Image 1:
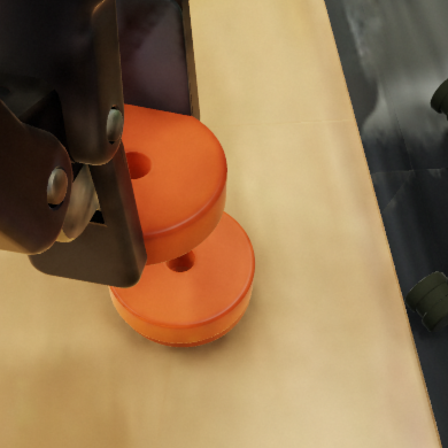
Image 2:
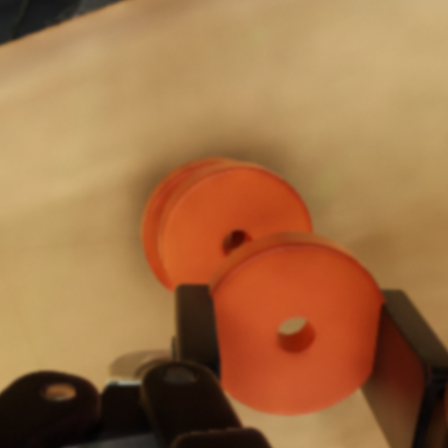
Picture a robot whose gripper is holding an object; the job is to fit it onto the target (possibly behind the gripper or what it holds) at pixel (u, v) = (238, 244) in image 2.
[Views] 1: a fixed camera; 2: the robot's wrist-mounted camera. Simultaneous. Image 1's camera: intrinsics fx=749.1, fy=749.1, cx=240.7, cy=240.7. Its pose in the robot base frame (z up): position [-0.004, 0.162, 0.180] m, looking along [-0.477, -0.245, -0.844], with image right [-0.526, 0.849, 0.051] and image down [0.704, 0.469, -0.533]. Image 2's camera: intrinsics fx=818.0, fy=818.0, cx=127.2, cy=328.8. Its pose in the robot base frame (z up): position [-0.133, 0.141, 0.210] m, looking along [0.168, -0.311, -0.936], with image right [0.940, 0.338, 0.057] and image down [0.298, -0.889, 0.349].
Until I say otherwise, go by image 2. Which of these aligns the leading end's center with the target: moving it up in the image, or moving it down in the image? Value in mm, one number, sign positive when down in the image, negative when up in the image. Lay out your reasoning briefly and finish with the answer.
Leading end at [286, 315], target at [238, 244]
Gap along the axis ≈ 30.3 mm
Pushed straight on, it lands at [257, 274]
Its miss has a component of 29.8 px down in the image
Scale that way ≈ 4.01 px/mm
Offset = 29.8 / 4.01 = 7.4 mm
=> -7.4
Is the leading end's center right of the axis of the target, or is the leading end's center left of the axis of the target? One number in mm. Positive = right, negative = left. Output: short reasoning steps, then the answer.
Leading end at [286, 315], target at [238, 244]
Gap along the axis ≈ 30.3 mm
Pushed straight on, it lands at [257, 274]
Its miss has a component of 20.5 px right
Scale that way ≈ 4.11 px/mm
Offset = 20.5 / 4.11 = 5.0 mm
=> 5.0
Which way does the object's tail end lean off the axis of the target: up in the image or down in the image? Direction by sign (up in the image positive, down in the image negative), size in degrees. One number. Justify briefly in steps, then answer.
Leading end at [286, 315]
10 mm back along its center line: [294, 333]
If it were straight, that would be at [298, 332]
The difference has a component of 1.2 px down in the image
At about 4.76 px/mm, that's 1.2 / 4.76 = 0.3 mm
Its tail end leans asin(0.3 / 10) = 2° that way, so its leading end points up in the image
=> -2
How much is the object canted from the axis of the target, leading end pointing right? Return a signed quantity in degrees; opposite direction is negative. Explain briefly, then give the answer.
Leading end at [286, 315]
10 mm back along its center line: [294, 333]
If it were straight, that would be at [298, 332]
The difference has a component of 4.5 px left
At about 5.01 px/mm, that's 4.5 / 5.01 = 0.9 mm
Its tail end leans asin(0.9 / 10) = 5° that way, so its leading end points right
=> 5
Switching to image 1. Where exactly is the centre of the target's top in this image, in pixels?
[180, 259]
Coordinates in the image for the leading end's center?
[137, 197]
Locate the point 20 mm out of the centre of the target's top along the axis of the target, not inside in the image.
[179, 213]
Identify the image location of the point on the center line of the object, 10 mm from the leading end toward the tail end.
[134, 164]
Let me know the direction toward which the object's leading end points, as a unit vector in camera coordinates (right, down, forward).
[-0.05, 0.61, 0.79]
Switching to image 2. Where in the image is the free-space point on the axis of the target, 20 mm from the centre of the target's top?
[255, 268]
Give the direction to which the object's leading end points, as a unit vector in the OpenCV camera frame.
[0.03, -0.37, 0.93]
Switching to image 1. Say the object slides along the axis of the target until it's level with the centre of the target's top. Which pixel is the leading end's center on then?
[145, 270]
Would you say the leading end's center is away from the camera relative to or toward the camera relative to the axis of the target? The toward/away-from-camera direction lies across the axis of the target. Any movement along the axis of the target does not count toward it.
toward
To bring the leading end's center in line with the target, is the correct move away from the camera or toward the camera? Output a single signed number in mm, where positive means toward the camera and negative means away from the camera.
-2.3
